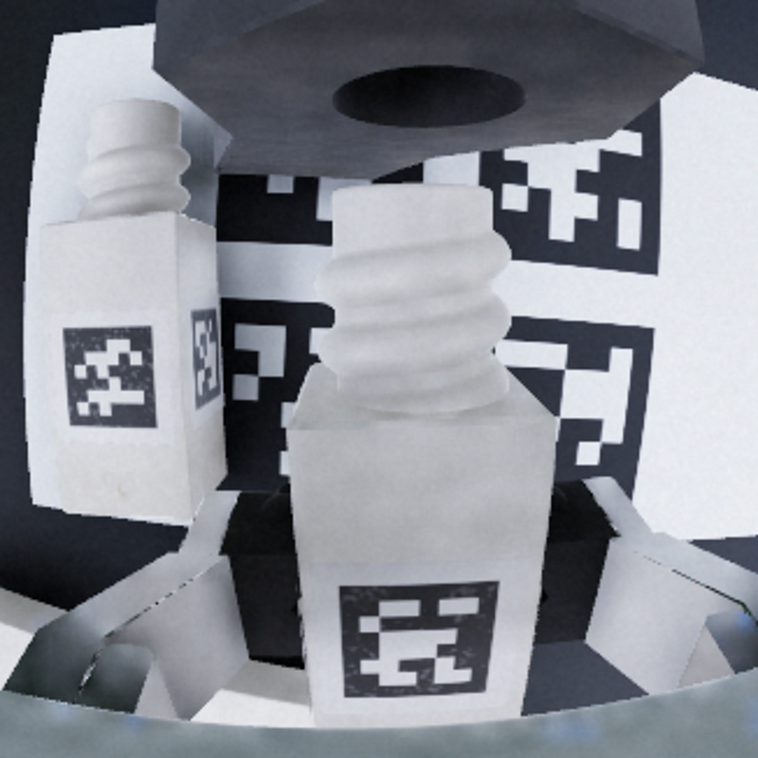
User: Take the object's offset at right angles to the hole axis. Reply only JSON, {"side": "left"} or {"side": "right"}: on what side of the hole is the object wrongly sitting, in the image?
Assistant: {"side": "left"}

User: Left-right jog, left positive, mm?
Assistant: -2.7 mm

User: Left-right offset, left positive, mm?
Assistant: 2.7 mm

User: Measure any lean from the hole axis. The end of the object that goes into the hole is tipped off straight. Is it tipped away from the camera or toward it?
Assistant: toward

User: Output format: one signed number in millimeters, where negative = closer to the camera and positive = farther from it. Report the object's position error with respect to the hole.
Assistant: -3.7

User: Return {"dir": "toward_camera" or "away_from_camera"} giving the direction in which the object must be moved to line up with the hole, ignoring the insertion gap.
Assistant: {"dir": "away_from_camera"}
